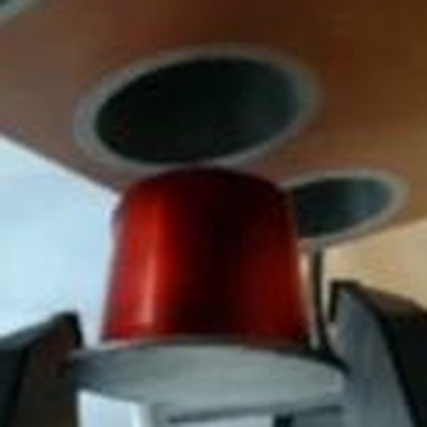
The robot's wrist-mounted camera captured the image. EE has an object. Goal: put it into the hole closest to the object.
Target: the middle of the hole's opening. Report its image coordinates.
(198, 116)
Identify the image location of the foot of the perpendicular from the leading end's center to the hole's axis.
(207, 166)
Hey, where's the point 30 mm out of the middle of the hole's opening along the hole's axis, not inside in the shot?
(236, 328)
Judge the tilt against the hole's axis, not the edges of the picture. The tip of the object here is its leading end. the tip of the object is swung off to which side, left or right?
right
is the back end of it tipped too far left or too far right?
left
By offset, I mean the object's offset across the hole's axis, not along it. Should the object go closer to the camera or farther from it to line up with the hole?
Closer
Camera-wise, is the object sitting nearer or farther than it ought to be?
farther
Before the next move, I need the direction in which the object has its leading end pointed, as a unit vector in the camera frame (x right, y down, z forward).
[0.02, -0.97, 0.24]
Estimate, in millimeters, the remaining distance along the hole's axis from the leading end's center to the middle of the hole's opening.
7.7 mm
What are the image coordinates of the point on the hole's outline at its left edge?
(96, 136)
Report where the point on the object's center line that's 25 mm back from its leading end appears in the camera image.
(203, 359)
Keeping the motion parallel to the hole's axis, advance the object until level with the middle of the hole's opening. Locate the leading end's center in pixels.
(197, 133)
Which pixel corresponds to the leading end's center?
(206, 181)
